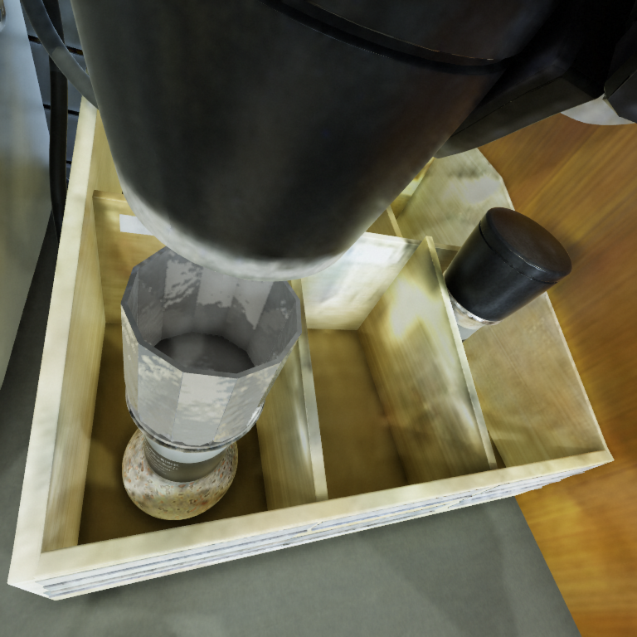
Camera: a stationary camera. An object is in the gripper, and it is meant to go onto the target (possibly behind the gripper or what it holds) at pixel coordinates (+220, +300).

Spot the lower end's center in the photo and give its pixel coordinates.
(249, 187)

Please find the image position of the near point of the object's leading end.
(226, 278)

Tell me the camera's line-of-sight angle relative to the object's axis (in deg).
50

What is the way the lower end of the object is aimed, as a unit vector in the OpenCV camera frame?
[-0.36, 0.48, 0.80]

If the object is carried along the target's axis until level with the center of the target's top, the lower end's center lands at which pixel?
(222, 295)

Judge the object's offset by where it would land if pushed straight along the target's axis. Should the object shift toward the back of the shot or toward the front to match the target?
Toward the front

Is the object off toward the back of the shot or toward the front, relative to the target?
Toward the back

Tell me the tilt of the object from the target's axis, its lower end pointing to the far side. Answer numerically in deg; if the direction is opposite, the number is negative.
8

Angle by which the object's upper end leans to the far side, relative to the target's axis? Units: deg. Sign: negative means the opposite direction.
-8
